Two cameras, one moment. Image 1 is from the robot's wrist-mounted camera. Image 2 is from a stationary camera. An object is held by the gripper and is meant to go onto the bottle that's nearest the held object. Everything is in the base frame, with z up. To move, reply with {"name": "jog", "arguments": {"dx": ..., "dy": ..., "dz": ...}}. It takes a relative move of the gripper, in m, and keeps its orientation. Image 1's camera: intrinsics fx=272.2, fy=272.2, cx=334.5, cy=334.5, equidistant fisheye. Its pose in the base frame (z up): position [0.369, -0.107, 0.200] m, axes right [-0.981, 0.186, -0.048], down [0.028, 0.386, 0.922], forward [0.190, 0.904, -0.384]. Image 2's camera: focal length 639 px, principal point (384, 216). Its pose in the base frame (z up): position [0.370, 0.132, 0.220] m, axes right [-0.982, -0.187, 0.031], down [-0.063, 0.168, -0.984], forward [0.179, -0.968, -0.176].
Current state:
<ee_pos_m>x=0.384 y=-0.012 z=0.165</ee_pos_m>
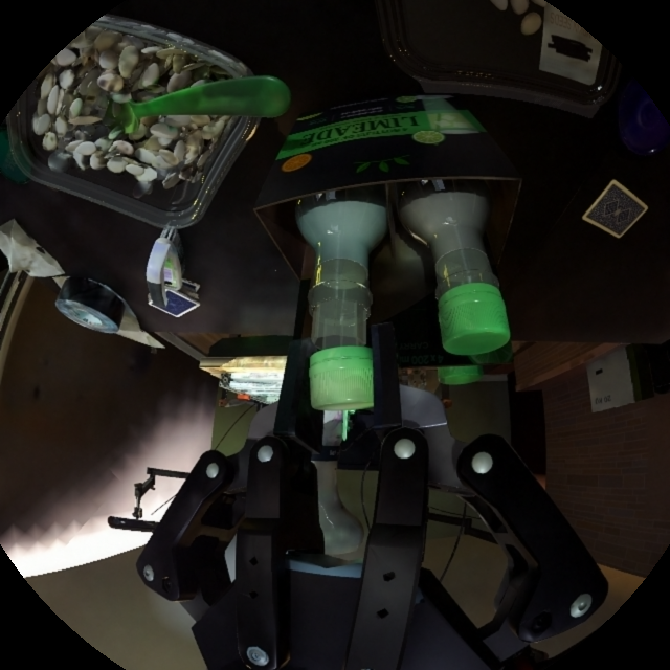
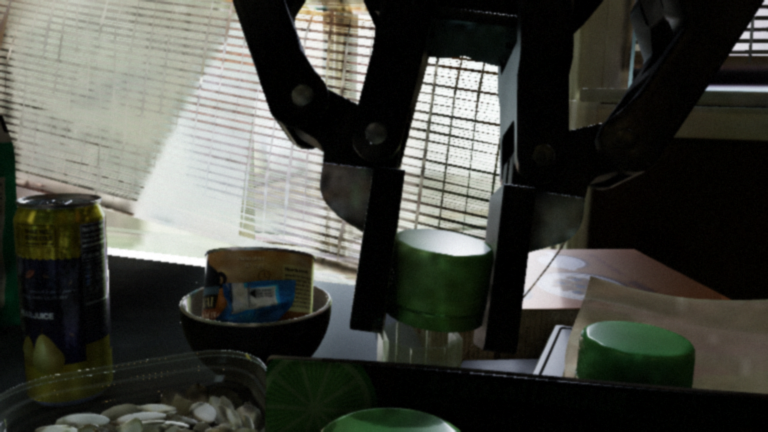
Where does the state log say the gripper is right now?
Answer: x=0.384 y=-0.012 z=0.165
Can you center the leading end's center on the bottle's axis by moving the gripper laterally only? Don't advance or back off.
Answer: {"name": "jog", "arguments": {"dx": 0.003, "dy": 0.001, "dz": 0.000}}
